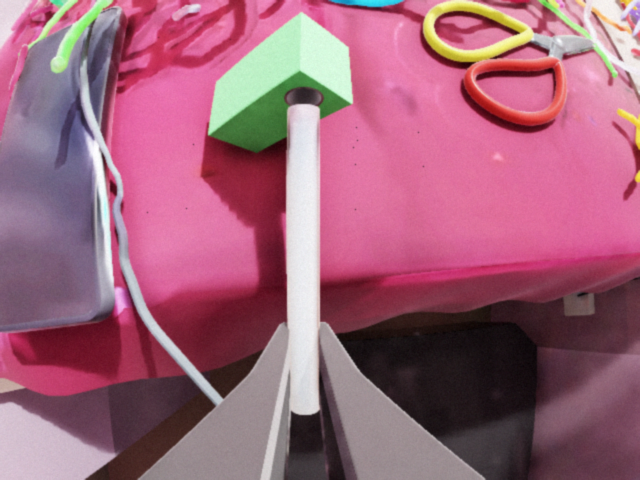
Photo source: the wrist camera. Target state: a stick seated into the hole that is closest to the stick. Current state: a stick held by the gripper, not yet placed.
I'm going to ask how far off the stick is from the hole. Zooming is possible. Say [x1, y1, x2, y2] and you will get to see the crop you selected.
[220, 80, 370, 230]
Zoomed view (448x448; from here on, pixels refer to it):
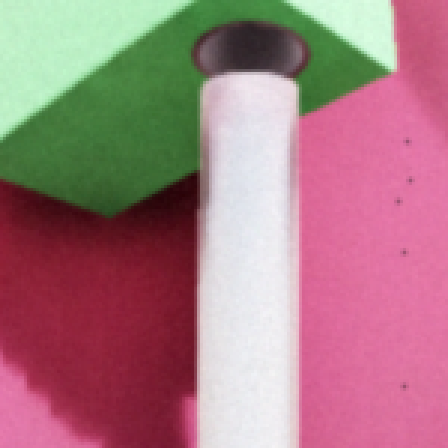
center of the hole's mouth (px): (250, 55)
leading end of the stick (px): (249, 88)
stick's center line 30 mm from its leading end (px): (248, 371)
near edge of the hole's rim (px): (251, 24)
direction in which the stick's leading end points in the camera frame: [0.00, -1.00, -0.04]
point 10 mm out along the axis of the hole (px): (250, 135)
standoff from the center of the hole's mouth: 3.1 mm
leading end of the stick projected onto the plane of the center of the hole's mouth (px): (249, 65)
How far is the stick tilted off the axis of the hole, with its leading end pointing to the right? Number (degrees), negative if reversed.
0
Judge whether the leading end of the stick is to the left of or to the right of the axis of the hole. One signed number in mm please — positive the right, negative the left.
-0.1
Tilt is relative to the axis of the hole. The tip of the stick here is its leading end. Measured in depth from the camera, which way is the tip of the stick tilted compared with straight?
Toward the camera
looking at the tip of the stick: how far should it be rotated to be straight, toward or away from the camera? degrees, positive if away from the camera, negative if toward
+14°
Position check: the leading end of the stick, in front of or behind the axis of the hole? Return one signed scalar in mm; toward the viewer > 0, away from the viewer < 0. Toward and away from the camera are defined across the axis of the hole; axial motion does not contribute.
-1.7
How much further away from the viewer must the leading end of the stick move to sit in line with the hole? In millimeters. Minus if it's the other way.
-1.7
